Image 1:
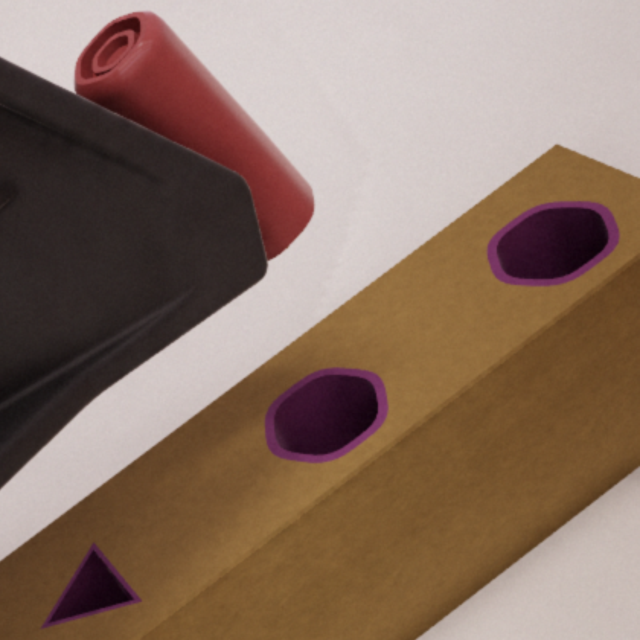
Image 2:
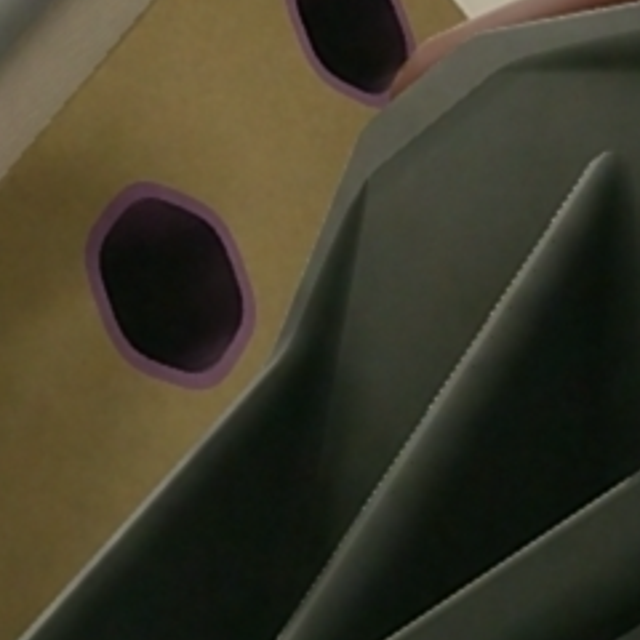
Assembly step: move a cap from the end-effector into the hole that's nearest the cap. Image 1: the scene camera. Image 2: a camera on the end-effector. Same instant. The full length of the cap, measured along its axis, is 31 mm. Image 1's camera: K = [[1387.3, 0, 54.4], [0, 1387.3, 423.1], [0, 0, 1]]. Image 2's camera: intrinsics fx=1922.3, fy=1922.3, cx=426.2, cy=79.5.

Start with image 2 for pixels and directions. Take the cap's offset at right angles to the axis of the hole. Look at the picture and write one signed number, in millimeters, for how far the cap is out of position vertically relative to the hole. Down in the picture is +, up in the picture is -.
-2 mm
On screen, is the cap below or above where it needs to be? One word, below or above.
above
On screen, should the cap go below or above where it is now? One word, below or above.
below
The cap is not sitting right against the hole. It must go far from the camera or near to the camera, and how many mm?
Near to the camera, by 4 mm.
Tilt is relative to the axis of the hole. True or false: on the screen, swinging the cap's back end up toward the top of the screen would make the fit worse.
False
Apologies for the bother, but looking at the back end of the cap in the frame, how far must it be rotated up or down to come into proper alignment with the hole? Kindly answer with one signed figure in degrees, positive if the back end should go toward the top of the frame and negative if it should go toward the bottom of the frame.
+3°
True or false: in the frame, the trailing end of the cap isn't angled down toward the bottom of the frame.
False
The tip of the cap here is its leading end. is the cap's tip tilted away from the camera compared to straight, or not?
yes
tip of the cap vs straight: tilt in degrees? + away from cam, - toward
+14°
